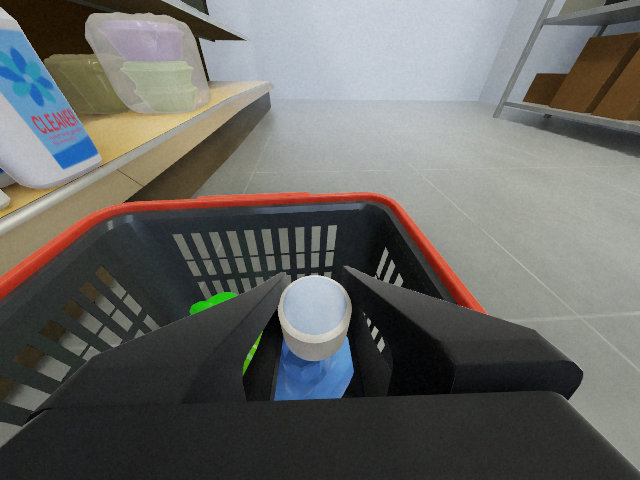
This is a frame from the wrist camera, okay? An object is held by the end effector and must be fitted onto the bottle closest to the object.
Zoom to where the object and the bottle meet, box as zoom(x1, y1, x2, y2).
zoom(250, 290, 370, 410)
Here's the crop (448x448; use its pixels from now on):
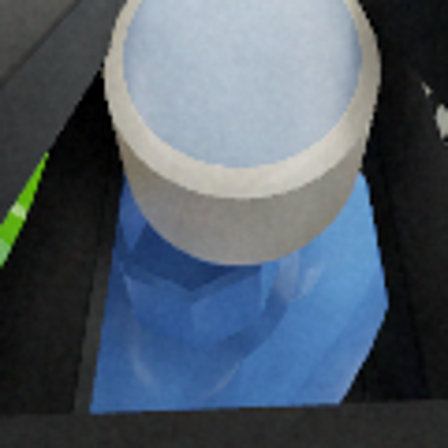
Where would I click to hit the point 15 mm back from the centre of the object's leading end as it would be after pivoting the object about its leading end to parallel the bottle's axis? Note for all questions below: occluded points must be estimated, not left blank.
(242, 70)
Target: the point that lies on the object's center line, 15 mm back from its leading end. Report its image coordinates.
(242, 77)
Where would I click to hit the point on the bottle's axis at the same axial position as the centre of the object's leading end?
(189, 152)
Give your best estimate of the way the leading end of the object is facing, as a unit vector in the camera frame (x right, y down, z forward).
[-0.01, 0.73, 0.68]
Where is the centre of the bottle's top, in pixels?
(195, 203)
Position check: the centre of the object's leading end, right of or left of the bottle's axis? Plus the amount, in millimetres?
6.7 mm right
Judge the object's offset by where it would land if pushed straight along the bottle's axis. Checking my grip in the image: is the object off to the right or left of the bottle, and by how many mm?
Right, 6.7 mm
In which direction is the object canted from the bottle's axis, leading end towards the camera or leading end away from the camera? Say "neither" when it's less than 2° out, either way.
away
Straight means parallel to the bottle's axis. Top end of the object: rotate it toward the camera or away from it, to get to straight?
Away
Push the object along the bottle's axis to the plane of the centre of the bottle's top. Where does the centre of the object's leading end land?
(243, 188)
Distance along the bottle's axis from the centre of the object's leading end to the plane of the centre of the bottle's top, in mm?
13.9 mm
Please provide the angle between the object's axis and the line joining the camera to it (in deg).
24
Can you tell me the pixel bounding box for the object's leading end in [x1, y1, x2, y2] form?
[124, 33, 361, 267]
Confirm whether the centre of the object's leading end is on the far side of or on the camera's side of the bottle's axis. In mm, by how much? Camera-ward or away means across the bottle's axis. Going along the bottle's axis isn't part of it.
1.3 mm to the far side
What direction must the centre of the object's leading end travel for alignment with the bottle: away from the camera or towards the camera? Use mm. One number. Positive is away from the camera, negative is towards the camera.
-1.3
